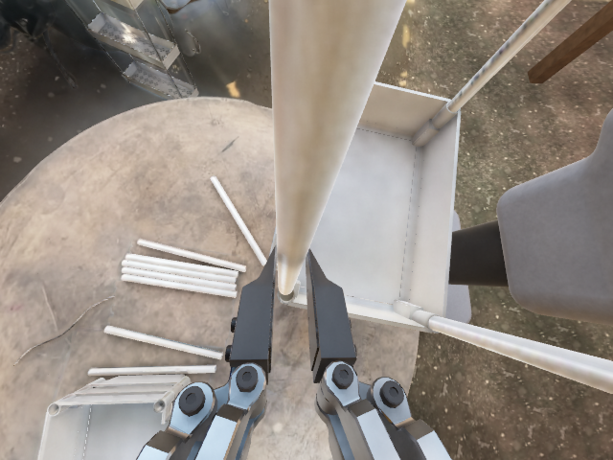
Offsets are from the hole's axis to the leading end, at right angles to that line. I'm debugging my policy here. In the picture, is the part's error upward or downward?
Upward
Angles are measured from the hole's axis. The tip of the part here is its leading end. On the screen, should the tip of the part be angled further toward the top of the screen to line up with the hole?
Yes
